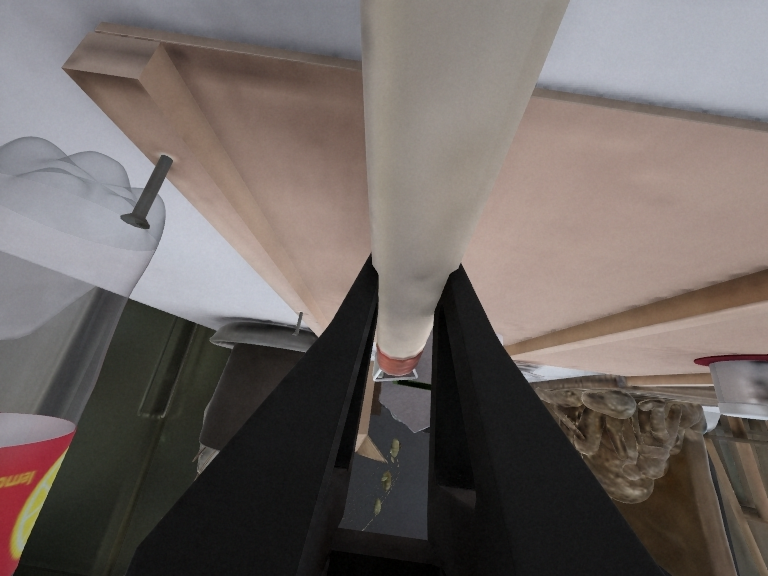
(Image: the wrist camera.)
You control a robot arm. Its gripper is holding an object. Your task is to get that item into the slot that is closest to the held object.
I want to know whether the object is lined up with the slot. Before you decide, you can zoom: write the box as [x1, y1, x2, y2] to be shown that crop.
[320, 300, 460, 440]
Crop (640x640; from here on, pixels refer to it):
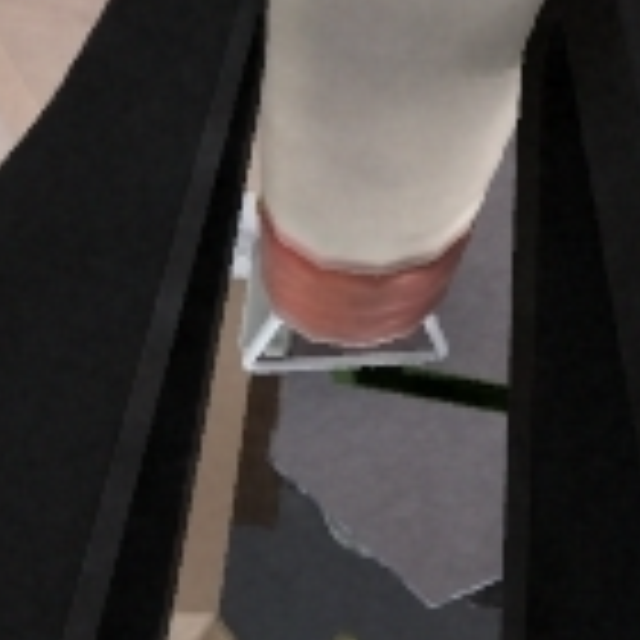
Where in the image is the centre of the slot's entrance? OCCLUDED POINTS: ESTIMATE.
[458, 390]
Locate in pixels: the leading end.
[342, 363]
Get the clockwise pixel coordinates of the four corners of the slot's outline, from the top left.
[355, 358], [565, 397], [562, 422], [351, 383]
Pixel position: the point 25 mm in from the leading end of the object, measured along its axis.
[349, 328]
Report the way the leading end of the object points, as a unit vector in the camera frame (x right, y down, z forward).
[-0.01, 0.49, 0.87]
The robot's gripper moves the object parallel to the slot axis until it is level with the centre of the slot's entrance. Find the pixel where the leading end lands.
[341, 363]
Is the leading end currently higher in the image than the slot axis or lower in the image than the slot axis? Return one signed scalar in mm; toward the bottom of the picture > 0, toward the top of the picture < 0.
-4.3
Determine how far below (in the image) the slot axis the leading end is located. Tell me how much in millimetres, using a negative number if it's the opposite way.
-4.3
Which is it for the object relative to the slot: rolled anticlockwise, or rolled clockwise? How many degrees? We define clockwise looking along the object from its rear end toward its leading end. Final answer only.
anticlockwise, 13 deg
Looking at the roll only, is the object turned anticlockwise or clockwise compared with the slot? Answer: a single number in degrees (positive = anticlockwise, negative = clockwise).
13
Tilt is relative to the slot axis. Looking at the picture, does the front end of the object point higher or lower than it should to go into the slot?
lower
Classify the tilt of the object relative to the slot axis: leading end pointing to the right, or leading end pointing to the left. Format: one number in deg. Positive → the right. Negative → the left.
2
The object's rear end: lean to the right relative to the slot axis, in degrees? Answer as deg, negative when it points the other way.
-2
